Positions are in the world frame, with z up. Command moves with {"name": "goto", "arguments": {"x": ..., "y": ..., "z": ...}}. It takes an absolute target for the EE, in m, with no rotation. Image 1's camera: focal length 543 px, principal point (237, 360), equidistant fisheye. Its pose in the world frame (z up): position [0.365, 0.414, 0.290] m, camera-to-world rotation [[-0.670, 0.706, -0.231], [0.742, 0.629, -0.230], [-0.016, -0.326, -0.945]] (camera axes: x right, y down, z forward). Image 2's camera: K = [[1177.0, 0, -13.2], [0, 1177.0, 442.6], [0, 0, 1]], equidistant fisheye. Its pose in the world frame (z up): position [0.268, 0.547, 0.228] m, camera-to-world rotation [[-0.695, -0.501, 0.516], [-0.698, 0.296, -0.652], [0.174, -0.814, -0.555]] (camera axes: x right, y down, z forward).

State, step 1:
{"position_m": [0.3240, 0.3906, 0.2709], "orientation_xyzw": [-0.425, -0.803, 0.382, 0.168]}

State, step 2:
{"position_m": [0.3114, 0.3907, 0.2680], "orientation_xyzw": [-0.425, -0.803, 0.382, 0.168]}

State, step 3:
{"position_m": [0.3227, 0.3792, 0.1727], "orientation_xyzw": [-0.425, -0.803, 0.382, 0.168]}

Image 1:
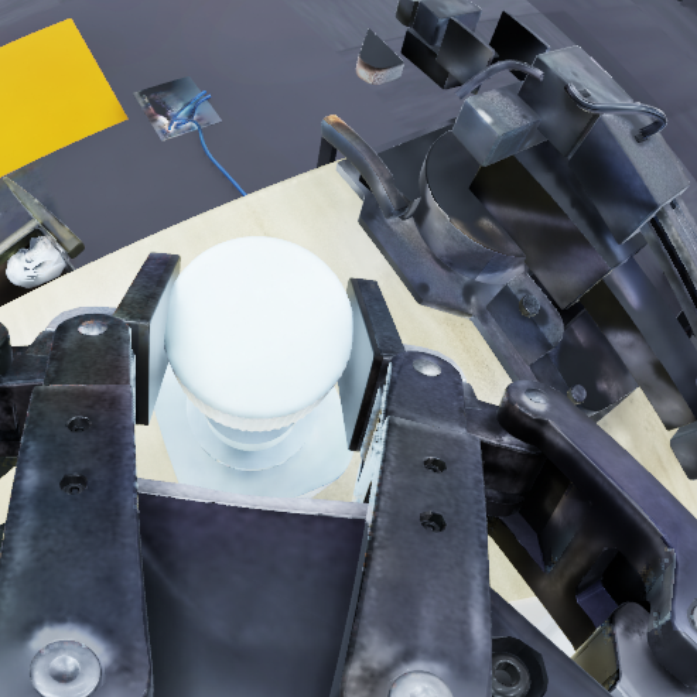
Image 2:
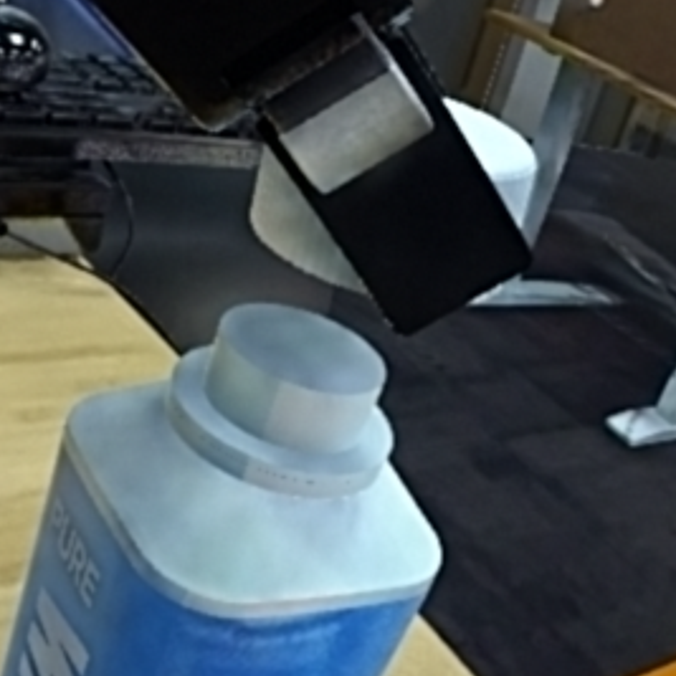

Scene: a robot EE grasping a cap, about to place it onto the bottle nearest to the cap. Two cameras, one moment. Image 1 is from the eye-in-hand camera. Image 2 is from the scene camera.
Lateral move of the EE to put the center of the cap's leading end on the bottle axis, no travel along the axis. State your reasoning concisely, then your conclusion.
Now at [0.3227, 0.3792, 0.1727]
Move by [0.0048, 0.0033, 0.0000]
x: 0.3227 + 0.0048 = 0.3275
y: 0.3792 + 0.0033 = 0.3825
z: 0.1727 + 0.0000 = 0.1727
Final answer: {"name": "goto", "arguments": {"x": 0.3275, "y": 0.3825, "z": 0.1727}}

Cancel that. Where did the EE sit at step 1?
[0.3240, 0.3906, 0.2709]
